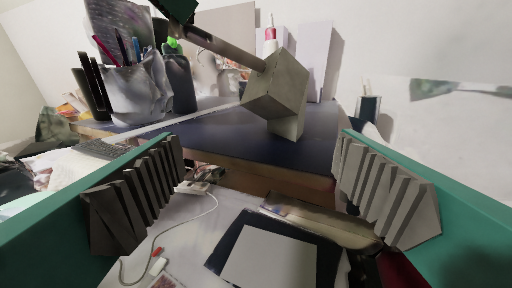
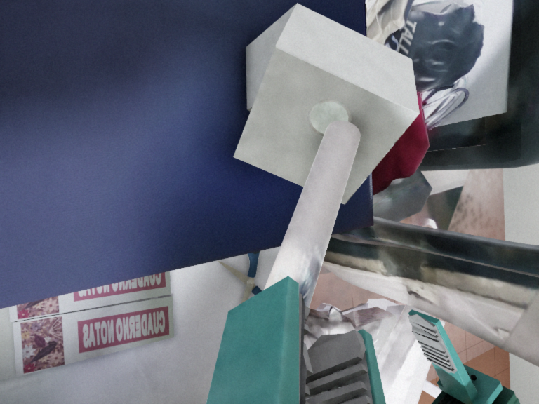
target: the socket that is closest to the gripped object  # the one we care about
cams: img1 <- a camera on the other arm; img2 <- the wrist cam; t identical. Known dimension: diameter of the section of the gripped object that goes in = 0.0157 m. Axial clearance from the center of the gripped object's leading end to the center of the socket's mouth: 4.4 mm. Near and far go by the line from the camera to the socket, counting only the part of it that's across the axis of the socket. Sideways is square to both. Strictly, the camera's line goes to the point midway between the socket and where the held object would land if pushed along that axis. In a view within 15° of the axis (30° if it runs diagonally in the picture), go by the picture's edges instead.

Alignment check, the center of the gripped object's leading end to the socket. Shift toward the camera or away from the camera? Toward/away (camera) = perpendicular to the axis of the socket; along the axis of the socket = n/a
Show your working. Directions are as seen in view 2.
View 2: leading end at (343, 134), socket at (329, 118)
View 1: leading end at (262, 66), socket at (261, 70)
Let g be the gap along the axis, d the offset away from view 2's camera, and s the offset to the right in view 2
s ≈ 7.2 mm
In view 2 it looks 5.8 mm out along the axis: 0.53 g + 0.85 d - 0.03 s = 5.8
In view 1 it looks 1.4 mm out along the axis: 0.94 g - 0.3 d - 0.19 s = 1.4
Solving: g = 4.3 mm, d = 4.4 mm
Answer: Toward
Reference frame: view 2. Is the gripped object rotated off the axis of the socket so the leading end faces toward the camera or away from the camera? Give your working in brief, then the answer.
If it were straight, the gripped object would be seen about 34° from end-on
It's seen about 43° from end-on
Its rear end leans 43 - 34 = 9° away from the camera, so its leading end points toward the camera
Answer: Toward
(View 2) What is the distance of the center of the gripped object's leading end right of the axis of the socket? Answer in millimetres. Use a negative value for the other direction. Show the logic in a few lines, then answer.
Leading end at (343, 134), socket at (329, 118)
Gap along the axis ≈ 4.4 mm
Pushed straight in, it lands at (343, 128)
Its miss has a component of 15.9 px right
Scale that way ≈ 2.2 px/mm
Offset = 15.9 / 2.2 = 7.2 mm
Answer: 7.2
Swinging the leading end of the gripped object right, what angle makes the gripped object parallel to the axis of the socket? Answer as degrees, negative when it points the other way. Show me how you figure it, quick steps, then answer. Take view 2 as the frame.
Leading end at (343, 134)
50 mm back along its center line: (312, 222)
If it were straight, that would be at (333, 213)
The difference has a component of 18.8 px left
At about 2.74 px/mm, that's 18.8 / 2.74 = 6.9 mm
Its rear end leans asin(6.9 / 50) = 8° that way, so its leading end points right
Answer: -8
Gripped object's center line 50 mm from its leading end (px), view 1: (225, 49)
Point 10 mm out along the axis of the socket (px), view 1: (255, 65)
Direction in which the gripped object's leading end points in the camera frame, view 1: [0.86, 0.16, 0.48]
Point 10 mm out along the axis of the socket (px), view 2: (326, 131)
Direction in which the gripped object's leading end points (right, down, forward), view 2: [0.34, -0.77, 0.54]
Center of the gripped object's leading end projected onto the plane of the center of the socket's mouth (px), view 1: (264, 68)
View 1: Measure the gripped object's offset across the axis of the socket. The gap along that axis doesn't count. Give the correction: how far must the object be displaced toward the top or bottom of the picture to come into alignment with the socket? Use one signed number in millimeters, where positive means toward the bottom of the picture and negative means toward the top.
+3.8 mm
